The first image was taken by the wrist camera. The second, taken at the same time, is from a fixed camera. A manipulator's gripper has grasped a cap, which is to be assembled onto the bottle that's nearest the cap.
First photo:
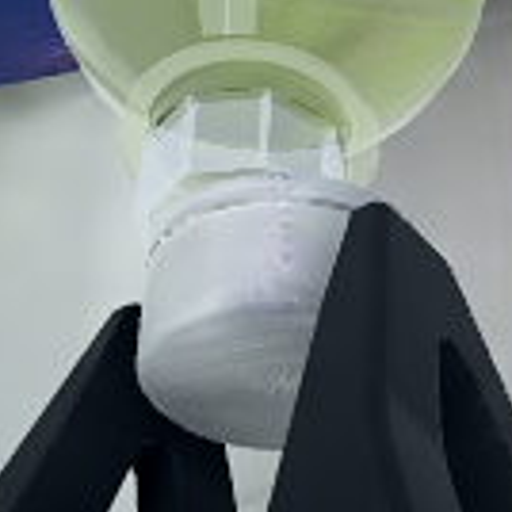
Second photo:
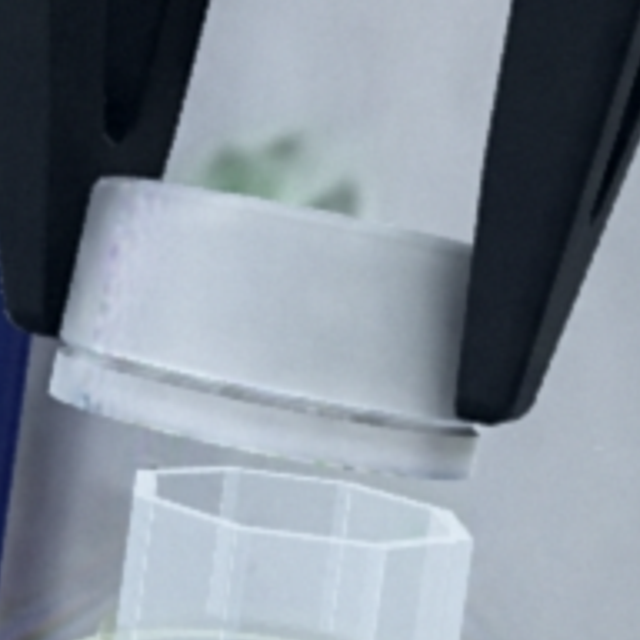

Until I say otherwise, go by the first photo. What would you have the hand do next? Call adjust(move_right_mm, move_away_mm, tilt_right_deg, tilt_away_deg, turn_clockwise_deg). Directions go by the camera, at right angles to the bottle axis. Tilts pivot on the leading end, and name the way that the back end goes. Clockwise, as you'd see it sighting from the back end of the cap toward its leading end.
adjust(-5.3, 0.1, 0, -5, 0)
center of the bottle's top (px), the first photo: [241, 232]
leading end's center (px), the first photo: [286, 261]
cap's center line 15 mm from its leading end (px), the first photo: [282, 378]
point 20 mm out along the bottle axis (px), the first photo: [230, 377]
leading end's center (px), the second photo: [259, 431]
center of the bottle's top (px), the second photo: [297, 503]
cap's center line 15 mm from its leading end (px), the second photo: [299, 227]
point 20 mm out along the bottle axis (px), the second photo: [336, 218]
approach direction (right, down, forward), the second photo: [-0.13, 0.99, 0.02]
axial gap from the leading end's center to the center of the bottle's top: 4 mm
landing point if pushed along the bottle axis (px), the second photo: [252, 486]
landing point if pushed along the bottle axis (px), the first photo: [287, 235]
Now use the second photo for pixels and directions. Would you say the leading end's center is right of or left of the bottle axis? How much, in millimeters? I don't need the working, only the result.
left, 3 mm
